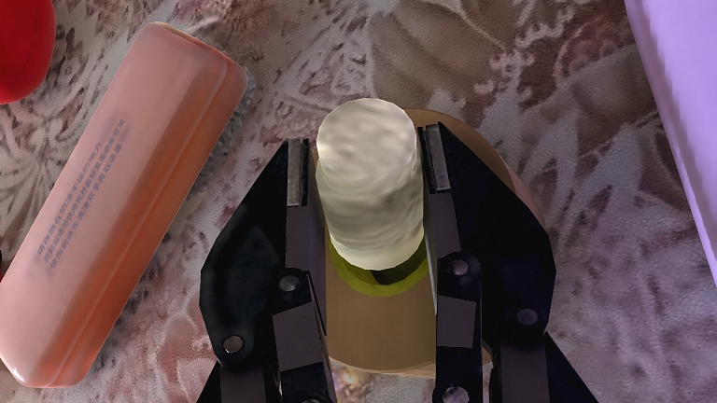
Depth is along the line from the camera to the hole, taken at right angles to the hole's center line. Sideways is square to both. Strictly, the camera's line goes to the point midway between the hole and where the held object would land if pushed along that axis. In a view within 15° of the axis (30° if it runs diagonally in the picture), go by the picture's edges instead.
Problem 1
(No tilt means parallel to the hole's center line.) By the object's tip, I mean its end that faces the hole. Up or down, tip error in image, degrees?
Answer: Down 22.8°

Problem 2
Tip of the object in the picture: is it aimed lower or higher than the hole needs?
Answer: lower

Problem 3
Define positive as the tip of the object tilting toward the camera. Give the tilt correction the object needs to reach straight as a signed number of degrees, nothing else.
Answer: 12.5

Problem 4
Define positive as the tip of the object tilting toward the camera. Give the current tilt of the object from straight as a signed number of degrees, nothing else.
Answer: -12.5

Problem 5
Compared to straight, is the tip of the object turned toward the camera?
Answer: No
